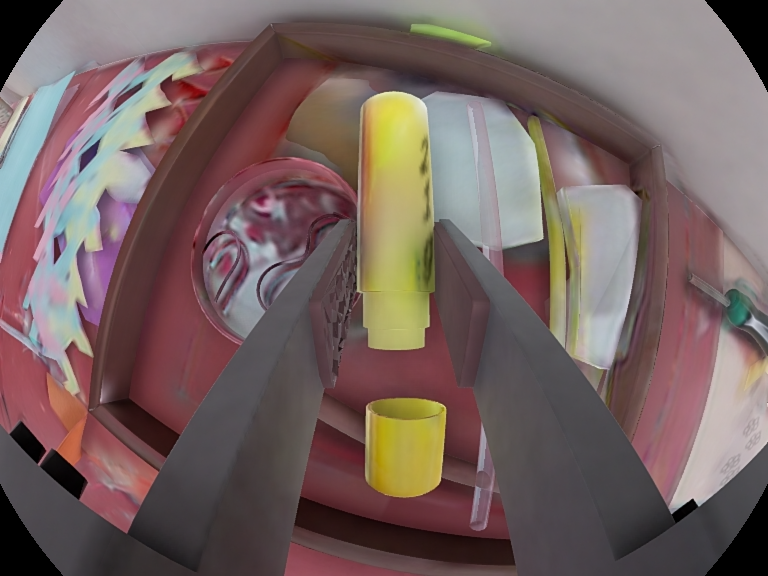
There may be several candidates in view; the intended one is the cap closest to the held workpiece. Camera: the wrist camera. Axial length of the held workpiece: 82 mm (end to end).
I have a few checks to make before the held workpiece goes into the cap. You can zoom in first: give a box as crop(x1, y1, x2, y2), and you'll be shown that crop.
crop(210, 80, 590, 460)
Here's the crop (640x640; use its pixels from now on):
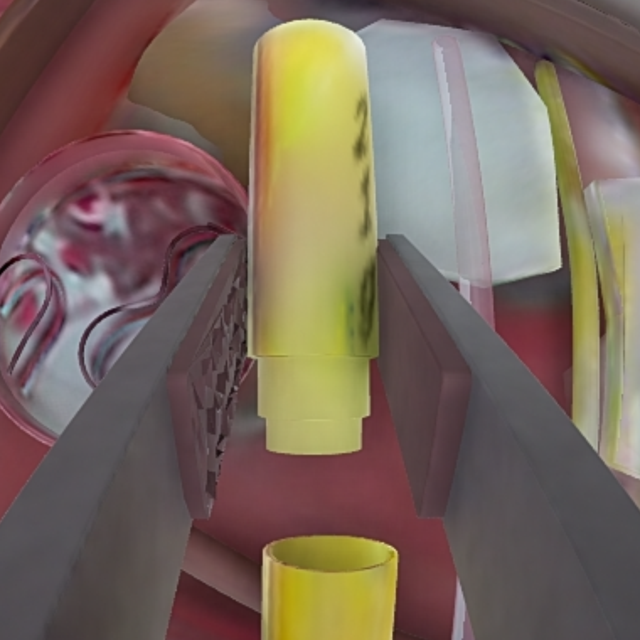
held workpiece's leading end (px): (313, 447)
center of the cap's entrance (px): (330, 552)
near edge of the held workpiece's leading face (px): (312, 454)
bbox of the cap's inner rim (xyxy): [271, 537, 388, 571]
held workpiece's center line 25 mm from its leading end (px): (313, 310)
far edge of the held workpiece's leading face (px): (314, 442)
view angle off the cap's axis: 72.9°
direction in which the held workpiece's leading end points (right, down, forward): [0.00, 1.00, -0.06]
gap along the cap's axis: 18.8 mm
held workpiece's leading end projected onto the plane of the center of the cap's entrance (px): (311, 547)
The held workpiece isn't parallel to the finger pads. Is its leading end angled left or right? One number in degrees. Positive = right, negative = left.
0.0
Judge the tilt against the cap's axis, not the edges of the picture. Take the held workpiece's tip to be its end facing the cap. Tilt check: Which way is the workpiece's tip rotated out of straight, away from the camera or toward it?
The tip is rotated 2.5° away from the camera.
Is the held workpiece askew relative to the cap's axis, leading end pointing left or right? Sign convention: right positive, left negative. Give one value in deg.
1.3
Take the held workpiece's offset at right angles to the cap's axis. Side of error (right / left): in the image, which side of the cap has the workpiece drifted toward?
Left
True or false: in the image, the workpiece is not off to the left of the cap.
False
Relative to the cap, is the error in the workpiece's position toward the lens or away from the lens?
Away from the lens
